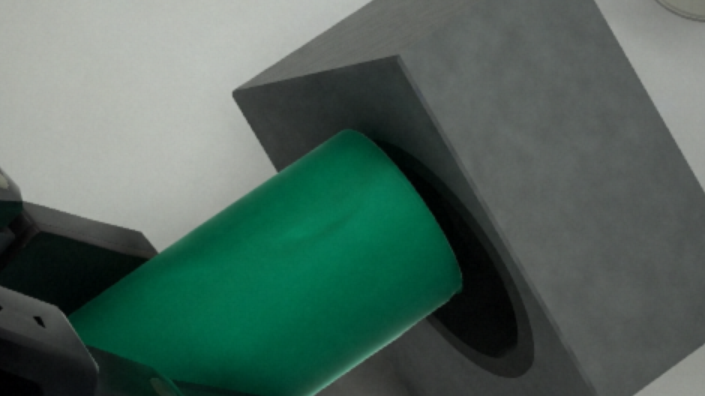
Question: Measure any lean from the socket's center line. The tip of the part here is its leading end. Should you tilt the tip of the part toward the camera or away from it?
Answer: away
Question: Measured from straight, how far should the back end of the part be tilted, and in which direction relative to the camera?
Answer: 8°, toward the camera
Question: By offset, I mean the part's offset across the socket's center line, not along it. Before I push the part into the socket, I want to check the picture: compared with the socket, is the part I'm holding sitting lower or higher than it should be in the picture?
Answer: higher
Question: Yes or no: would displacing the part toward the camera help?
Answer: No
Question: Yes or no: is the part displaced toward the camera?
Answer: Yes
